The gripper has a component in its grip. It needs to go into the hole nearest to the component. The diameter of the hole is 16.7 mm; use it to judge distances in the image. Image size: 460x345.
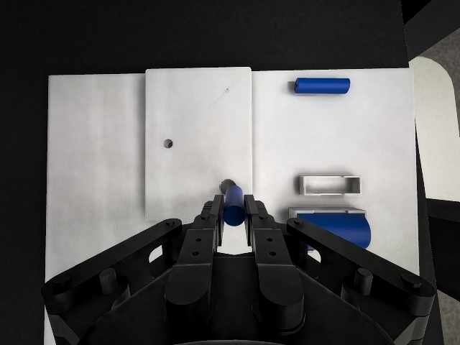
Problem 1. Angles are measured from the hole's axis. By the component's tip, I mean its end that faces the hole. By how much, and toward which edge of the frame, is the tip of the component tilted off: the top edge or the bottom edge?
14.7° toward the top edge
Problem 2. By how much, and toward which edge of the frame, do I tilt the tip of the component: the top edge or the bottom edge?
14.7° toward the bottom edge
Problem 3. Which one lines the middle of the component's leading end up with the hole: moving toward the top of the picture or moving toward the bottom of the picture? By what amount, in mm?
4.9 mm up
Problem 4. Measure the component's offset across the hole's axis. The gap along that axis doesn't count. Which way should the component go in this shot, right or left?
It should go left.
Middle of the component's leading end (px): (234, 193)
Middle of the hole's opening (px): (227, 187)
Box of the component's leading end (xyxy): [225, 185, 242, 201]
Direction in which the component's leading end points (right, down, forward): [0.03, -0.23, 0.97]
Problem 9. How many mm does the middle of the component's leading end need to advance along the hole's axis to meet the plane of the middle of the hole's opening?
Hard to tell when looking along the axis: roughly 0 to 20 mm. A side view would settle it.
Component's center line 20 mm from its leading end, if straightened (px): (234, 195)
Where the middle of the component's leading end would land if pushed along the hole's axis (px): (234, 192)
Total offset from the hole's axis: 8.2 mm
